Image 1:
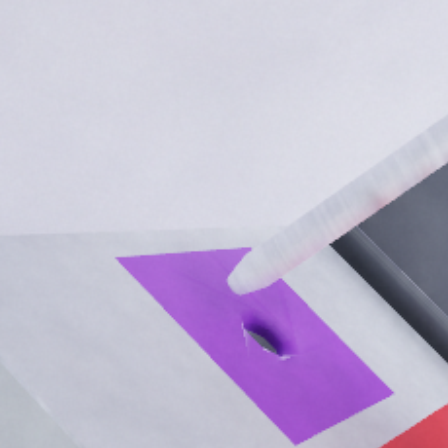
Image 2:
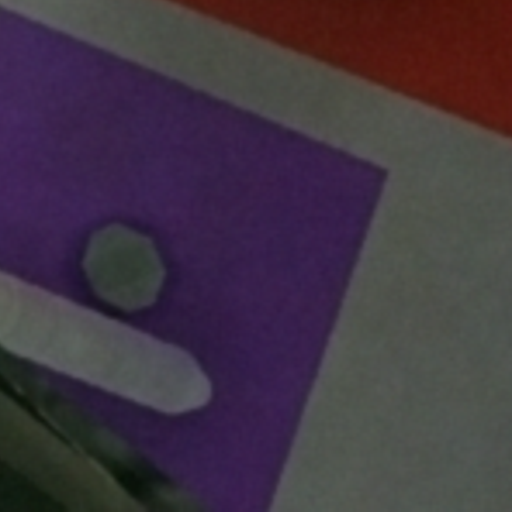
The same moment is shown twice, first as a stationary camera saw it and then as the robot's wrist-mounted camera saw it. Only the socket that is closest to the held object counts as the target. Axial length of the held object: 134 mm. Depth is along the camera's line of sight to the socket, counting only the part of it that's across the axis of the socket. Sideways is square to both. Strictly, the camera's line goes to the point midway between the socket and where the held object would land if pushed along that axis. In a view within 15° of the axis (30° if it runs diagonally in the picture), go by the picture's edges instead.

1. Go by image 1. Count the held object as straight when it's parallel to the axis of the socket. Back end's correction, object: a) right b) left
b
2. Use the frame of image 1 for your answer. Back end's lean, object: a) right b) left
a
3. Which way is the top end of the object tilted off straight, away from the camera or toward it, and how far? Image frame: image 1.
Away from the camera, 14 degrees
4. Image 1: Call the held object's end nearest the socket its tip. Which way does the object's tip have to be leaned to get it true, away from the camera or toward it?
Away
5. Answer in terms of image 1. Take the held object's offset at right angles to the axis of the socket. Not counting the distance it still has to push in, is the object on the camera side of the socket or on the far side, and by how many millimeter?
On the camera side, 7.8 mm.
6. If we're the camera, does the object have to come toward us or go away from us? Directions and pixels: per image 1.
away from us
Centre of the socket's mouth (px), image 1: (269, 332)
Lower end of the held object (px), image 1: (232, 287)
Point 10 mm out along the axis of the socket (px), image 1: (310, 282)
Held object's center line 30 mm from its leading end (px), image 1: (420, 157)
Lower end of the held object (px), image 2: (195, 390)
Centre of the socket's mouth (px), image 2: (115, 270)
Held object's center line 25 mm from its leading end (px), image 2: (35, 323)
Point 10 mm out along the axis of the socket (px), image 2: (81, 284)
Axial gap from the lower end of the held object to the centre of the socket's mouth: 0.55 cm
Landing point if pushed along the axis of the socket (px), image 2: (212, 380)
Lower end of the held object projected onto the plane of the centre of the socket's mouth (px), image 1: (209, 317)
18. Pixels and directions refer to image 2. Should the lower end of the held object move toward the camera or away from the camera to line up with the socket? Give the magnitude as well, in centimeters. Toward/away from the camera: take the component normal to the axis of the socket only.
Away, 0.26 cm
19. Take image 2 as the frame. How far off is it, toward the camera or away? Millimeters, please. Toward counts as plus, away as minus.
+2.6 mm
